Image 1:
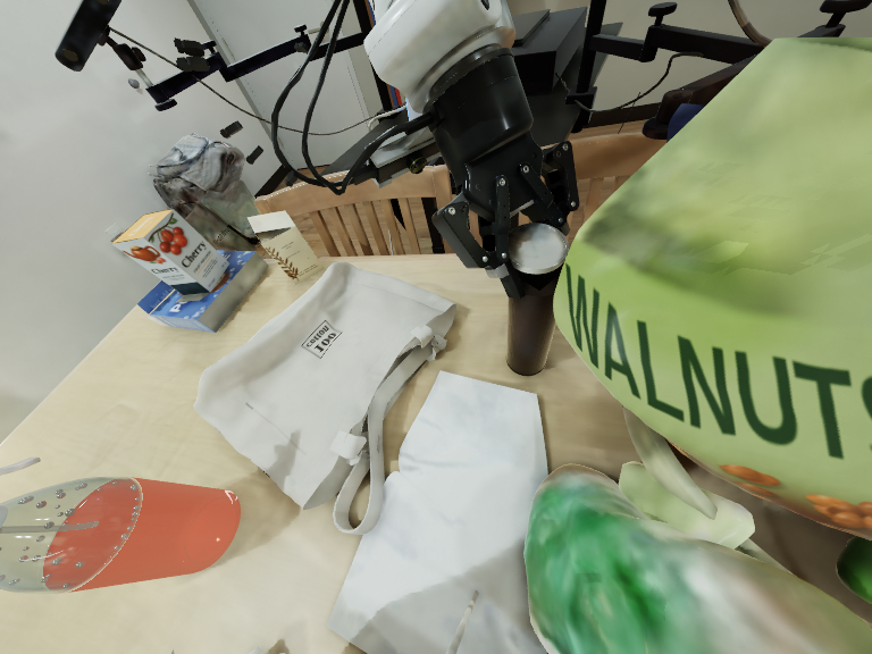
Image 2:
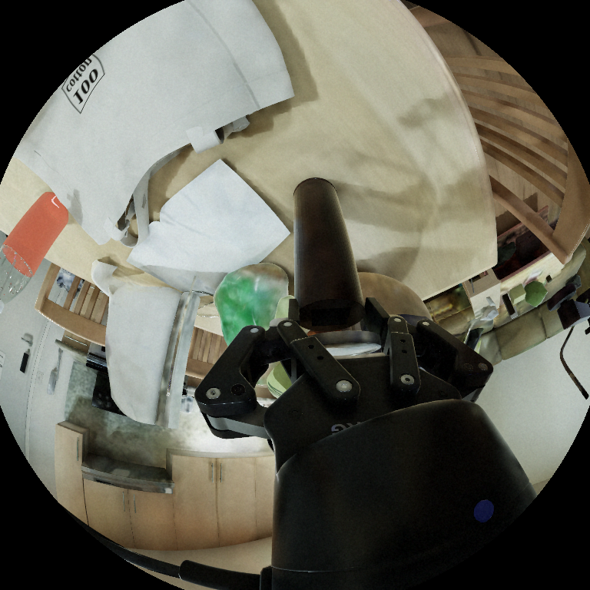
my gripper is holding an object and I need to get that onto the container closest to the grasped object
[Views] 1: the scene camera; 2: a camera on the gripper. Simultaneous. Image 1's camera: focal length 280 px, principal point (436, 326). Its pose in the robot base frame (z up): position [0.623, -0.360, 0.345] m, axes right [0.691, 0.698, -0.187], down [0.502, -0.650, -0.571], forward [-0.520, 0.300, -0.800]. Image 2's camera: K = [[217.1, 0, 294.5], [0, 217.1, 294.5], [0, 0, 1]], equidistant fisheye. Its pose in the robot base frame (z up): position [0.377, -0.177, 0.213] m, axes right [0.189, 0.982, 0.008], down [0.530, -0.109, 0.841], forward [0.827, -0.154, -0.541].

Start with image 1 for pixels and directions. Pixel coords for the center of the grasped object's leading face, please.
(534, 250)
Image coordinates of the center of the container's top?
(537, 275)
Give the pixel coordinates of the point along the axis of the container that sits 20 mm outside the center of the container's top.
(540, 259)
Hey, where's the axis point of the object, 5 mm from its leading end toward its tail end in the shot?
(535, 246)
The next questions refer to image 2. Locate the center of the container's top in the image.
(330, 317)
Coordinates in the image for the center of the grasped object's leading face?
(338, 341)
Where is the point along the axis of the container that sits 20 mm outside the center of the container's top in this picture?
(332, 342)
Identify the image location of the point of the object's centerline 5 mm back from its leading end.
(339, 348)
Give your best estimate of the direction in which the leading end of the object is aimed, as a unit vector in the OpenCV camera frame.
[0.00, -0.91, 0.42]
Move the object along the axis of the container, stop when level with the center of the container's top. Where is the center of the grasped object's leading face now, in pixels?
(335, 311)
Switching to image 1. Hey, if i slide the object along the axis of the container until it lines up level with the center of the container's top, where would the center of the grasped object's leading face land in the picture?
(532, 268)
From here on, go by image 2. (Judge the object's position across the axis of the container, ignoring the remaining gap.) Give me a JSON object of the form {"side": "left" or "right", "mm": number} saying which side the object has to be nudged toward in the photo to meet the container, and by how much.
{"side": "left", "mm": 4}
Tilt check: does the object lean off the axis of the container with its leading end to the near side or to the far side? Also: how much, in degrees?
8° to the near side
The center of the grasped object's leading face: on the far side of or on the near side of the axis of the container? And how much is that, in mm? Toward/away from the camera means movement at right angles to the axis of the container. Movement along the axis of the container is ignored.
9 mm to the near side
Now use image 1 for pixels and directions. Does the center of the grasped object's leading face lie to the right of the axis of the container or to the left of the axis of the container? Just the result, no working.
left
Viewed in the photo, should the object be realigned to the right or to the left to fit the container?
Right
